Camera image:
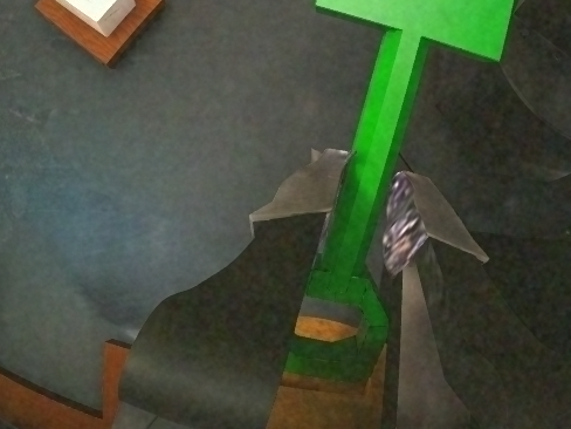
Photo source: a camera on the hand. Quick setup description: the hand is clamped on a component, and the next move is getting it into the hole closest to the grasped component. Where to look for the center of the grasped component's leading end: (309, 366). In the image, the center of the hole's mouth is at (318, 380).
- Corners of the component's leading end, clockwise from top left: (260, 345), (357, 364), (360, 384), (256, 365)
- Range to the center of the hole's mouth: 16.1 cm
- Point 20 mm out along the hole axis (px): (327, 344)
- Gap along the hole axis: 14.6 mm
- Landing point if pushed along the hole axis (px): (302, 391)

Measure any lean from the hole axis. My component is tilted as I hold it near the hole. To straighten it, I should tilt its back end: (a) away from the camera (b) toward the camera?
b

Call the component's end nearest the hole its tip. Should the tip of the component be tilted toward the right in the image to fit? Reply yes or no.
yes

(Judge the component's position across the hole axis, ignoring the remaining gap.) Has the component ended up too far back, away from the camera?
No
